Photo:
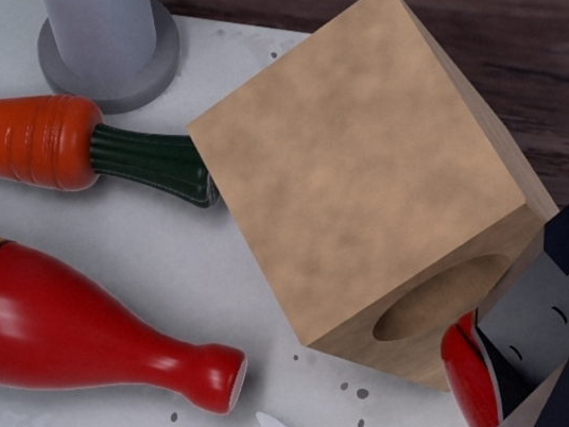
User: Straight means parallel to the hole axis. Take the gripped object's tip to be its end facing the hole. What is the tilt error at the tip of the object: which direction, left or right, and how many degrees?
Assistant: Left, 11°
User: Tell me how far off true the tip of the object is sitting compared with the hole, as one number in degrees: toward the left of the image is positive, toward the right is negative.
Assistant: 11°
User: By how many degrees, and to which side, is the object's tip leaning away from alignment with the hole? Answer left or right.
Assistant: 11 degrees, left
